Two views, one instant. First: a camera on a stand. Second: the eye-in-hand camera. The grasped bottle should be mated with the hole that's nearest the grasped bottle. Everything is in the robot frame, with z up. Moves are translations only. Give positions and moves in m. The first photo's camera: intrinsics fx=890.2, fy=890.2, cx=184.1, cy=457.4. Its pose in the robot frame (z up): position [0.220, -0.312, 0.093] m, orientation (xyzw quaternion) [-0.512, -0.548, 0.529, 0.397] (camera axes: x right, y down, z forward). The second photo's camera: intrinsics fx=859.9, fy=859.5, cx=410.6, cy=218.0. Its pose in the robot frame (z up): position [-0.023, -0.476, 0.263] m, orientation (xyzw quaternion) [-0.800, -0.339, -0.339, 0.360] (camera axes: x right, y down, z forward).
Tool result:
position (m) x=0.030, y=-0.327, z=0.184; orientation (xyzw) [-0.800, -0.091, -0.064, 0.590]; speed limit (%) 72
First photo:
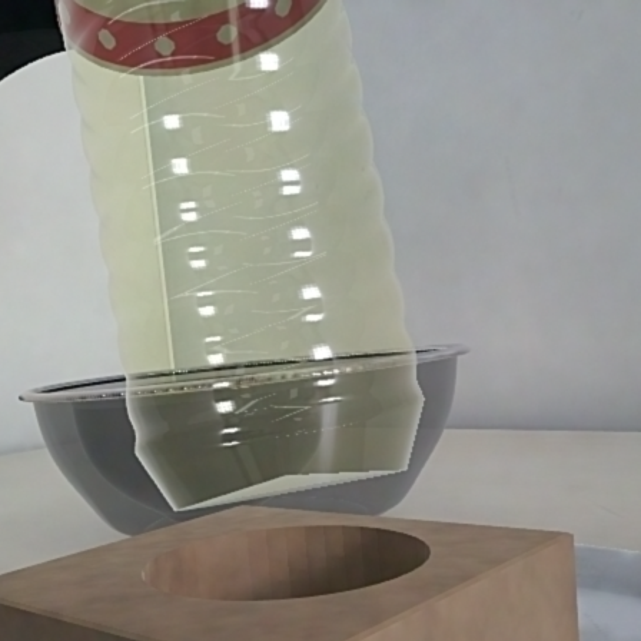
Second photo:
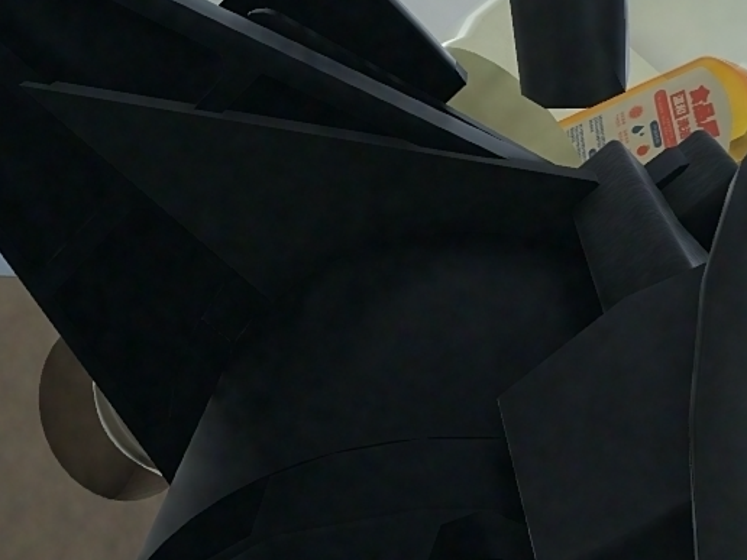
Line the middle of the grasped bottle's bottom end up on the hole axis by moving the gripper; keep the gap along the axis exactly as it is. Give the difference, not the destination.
x=-0.004, y=-0.003, z=0.000

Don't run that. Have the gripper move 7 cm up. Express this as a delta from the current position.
x=0.000, y=0.000, z=0.070
